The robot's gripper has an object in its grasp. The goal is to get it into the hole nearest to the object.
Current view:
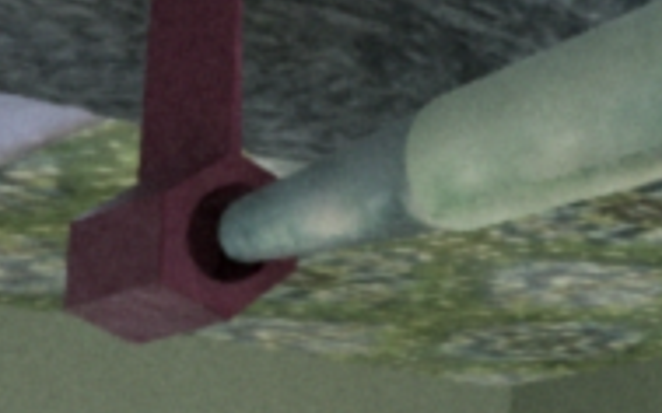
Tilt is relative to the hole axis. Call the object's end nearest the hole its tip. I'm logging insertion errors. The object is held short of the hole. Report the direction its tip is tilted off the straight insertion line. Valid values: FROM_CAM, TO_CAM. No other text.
TO_CAM
